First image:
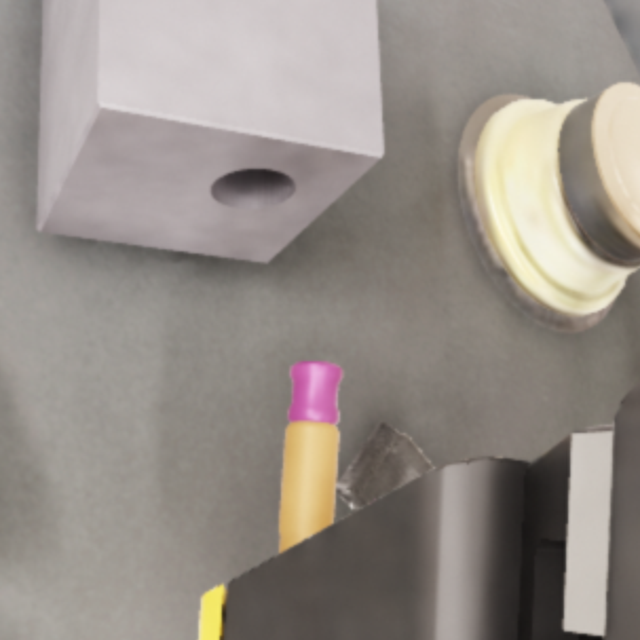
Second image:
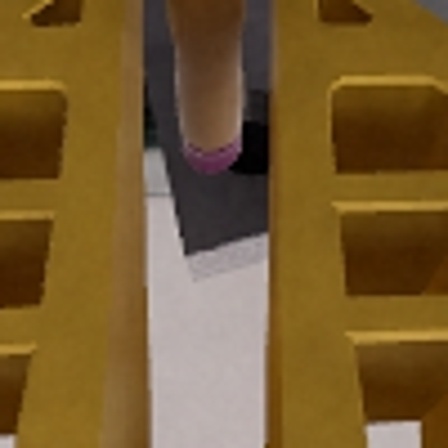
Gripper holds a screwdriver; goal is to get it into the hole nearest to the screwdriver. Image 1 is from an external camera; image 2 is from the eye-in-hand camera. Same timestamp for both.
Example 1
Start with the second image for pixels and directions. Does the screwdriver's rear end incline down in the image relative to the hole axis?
No

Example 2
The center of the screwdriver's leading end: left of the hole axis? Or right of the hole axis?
Left

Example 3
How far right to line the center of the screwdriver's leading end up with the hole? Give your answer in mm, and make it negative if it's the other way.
5.7

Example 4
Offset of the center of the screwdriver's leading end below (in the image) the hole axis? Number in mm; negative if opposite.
7.3

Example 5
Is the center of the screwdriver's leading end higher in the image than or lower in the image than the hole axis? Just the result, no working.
Lower

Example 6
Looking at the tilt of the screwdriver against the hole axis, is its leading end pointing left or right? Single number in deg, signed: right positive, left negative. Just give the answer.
0
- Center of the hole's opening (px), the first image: (252, 189)
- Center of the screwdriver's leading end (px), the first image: (316, 365)
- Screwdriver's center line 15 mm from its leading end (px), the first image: (310, 464)
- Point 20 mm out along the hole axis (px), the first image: (255, 308)
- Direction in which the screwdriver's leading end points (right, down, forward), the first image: [0.08, -0.99, 0.08]
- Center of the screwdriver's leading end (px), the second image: (211, 145)
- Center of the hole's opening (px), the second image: (252, 131)
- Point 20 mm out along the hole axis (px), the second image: (254, 106)
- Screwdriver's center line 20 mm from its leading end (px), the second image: (209, 91)
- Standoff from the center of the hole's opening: 30.0 mm
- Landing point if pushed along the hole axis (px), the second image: (214, 178)
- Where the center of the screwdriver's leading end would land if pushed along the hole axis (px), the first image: (310, 181)
